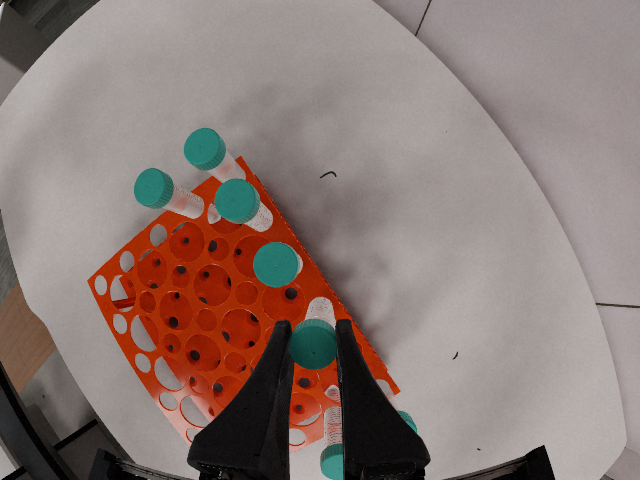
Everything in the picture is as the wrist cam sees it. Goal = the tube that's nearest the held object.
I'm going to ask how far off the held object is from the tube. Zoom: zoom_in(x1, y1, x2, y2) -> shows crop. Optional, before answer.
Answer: zoom_in(280, 290, 380, 390)
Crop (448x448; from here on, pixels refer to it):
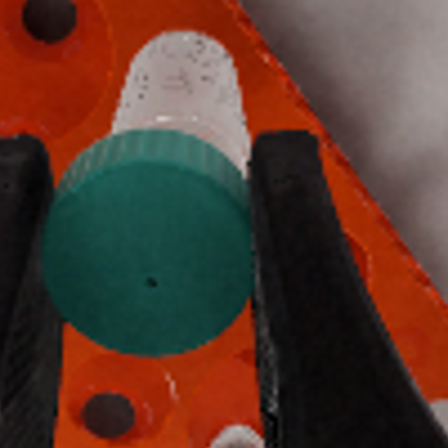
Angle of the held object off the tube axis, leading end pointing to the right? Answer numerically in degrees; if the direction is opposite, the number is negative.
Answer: 1
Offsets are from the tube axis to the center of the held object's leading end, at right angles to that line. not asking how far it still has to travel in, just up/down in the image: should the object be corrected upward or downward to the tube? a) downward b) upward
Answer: b
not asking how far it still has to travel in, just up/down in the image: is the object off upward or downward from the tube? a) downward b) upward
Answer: a
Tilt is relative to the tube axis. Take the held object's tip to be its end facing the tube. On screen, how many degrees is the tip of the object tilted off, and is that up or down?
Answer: 6°, up
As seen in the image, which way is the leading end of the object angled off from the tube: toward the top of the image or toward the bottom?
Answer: top
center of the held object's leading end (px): (153, 225)
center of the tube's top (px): (177, 188)
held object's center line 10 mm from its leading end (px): (149, 261)
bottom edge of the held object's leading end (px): (154, 318)
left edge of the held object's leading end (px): (49, 222)
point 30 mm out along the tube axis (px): (173, 273)
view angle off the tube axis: 14°
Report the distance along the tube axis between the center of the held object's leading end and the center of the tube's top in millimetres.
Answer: Can't tell exactly from nearly end-on: probably 0 to 9 mm. A side view would help.
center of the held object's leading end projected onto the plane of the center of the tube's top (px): (154, 219)
